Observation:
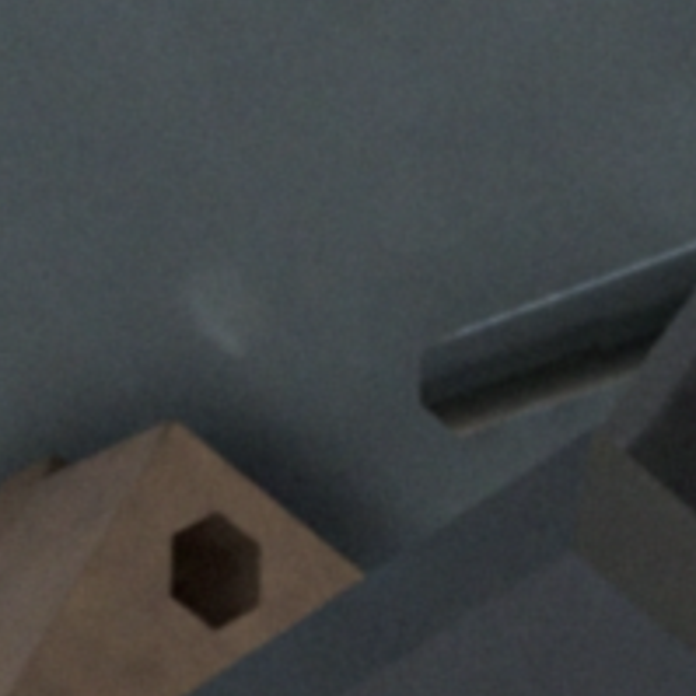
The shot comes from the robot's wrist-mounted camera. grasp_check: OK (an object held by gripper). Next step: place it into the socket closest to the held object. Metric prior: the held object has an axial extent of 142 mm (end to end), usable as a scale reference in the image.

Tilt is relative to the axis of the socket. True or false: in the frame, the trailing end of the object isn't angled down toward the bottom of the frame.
False
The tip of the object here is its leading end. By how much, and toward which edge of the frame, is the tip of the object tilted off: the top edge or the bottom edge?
3° toward the top edge
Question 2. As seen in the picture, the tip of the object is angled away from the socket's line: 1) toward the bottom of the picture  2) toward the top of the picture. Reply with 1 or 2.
2
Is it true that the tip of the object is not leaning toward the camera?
Yes
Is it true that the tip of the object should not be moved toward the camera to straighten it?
No
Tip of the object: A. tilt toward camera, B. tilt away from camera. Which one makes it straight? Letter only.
A
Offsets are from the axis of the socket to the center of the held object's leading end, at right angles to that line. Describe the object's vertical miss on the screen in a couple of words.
Too far up
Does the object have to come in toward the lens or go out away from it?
out
